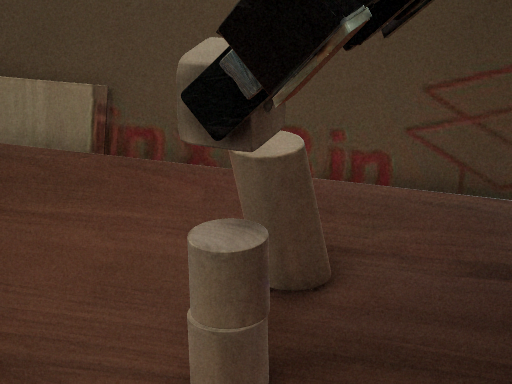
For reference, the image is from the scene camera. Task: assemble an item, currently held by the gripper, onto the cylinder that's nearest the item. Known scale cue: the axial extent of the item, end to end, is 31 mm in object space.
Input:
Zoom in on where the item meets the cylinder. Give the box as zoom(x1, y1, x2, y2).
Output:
zoom(120, 60, 370, 310)
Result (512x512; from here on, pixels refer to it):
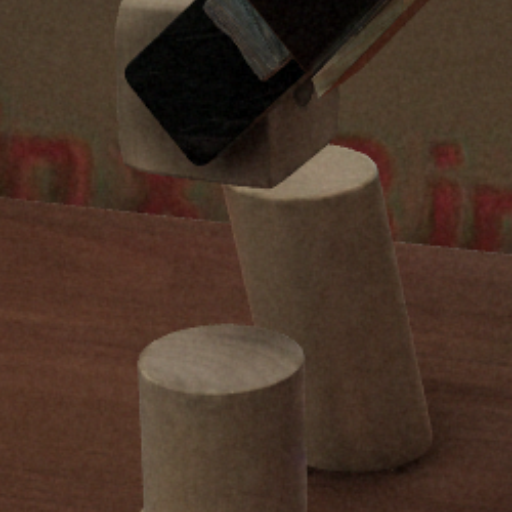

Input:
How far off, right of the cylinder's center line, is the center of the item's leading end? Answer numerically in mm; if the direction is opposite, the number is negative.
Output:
2.7

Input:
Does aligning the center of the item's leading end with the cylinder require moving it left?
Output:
Yes

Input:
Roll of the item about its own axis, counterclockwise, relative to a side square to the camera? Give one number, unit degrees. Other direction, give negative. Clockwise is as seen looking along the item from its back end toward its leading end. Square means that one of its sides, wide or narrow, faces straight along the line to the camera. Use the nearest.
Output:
-26

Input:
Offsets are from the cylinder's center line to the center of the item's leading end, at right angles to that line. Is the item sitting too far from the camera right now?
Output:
Yes

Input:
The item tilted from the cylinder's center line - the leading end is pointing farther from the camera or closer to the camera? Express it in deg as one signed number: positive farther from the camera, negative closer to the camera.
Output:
-1

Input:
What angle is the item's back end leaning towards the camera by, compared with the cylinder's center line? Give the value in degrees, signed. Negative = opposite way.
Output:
-1

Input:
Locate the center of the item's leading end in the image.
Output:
[229, 153]

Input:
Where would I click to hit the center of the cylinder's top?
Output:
[220, 357]

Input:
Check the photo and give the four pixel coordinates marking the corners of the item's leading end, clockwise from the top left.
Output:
[114, 171], [190, 116], [340, 136], [271, 193]

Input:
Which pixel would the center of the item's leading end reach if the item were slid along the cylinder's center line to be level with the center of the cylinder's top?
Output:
[235, 335]
